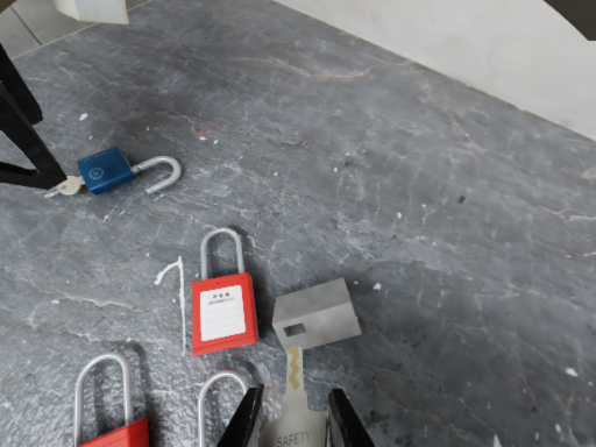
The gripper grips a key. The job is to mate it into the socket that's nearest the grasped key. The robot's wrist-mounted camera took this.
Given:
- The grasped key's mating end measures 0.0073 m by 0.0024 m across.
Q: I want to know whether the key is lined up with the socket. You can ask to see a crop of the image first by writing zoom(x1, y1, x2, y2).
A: zoom(220, 280, 350, 410)
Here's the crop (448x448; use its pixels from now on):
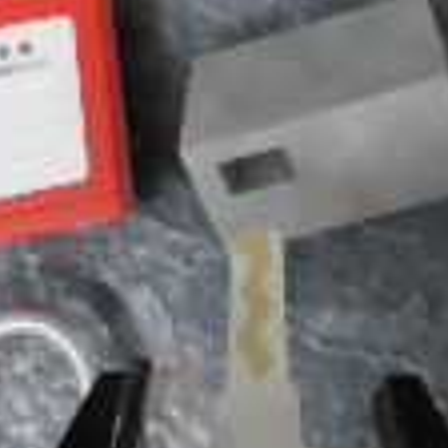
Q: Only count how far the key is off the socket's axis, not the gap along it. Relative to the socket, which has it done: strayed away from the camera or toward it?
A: toward
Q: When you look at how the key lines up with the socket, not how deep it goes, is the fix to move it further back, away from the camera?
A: Yes
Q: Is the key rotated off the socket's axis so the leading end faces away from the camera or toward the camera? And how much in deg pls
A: 0 degrees
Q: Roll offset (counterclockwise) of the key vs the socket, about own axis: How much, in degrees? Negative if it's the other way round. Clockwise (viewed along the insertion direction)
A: -2
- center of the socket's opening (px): (257, 171)
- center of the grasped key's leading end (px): (255, 234)
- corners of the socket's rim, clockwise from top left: (216, 164), (283, 145), (297, 178), (231, 196)
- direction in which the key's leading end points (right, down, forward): [-0.01, -0.32, 0.95]
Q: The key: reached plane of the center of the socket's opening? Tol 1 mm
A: no
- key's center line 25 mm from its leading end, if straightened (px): (248, 412)
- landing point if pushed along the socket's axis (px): (259, 134)
